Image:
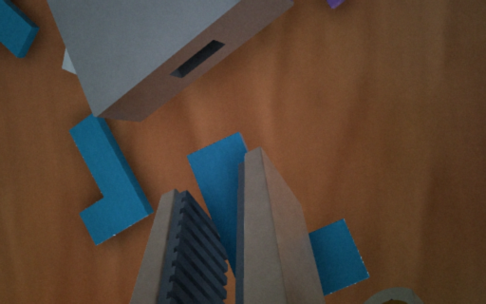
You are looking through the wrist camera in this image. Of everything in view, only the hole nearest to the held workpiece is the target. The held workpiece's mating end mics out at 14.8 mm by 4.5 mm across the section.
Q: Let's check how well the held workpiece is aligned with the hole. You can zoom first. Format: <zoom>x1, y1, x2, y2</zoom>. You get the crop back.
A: <zoom>100, 0, 330, 230</zoom>
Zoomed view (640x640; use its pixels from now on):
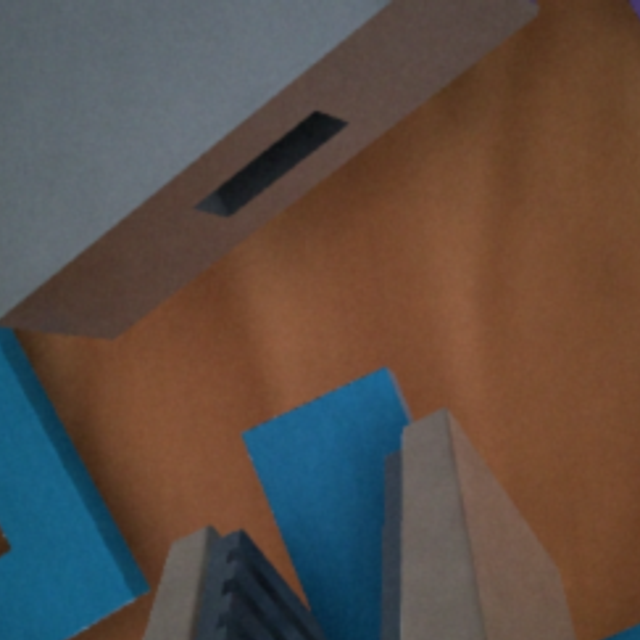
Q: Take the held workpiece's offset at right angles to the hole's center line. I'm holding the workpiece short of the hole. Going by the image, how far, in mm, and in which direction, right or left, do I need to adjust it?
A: 5 mm, right
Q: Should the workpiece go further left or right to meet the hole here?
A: right
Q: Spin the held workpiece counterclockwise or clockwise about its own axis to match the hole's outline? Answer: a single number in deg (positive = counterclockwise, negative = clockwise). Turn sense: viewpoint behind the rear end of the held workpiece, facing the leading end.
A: 19
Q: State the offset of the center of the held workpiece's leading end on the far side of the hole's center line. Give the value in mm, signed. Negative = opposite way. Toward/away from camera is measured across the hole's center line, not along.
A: 1
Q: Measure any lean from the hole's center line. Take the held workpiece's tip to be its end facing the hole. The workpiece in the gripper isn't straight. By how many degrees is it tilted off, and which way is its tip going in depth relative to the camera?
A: 4°, tip toward the camera
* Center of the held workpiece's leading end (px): [317, 403]
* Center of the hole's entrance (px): [270, 166]
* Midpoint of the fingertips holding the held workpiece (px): [365, 581]
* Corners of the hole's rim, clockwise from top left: [191, 208], [315, 110], [350, 123], [228, 217]
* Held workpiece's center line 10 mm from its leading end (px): [358, 502]
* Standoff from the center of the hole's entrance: 23 mm
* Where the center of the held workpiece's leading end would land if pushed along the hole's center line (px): [221, 195]
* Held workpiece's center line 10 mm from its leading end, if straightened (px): [362, 498]
